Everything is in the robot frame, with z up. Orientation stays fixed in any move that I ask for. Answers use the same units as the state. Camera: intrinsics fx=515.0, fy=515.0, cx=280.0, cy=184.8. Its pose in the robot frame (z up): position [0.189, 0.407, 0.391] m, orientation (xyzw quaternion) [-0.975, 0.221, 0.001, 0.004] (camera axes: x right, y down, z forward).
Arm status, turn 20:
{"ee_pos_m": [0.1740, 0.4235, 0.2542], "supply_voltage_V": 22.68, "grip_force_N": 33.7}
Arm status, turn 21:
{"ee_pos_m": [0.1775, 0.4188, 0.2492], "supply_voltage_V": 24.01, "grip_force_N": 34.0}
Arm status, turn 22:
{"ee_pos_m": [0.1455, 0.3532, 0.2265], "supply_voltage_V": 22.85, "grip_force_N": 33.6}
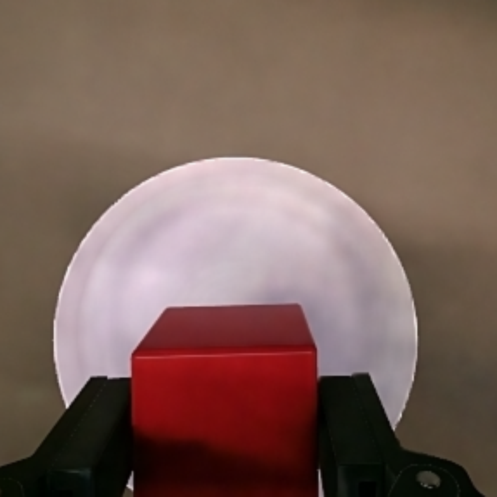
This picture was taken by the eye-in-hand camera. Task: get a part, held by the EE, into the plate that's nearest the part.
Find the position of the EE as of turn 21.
[0.1775, 0.4188, 0.2492]
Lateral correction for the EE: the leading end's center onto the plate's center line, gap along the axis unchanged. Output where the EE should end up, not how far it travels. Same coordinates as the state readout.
[0.1347, 0.3477, 0.2265]
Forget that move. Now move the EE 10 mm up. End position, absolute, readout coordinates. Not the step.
[0.1455, 0.3532, 0.2365]
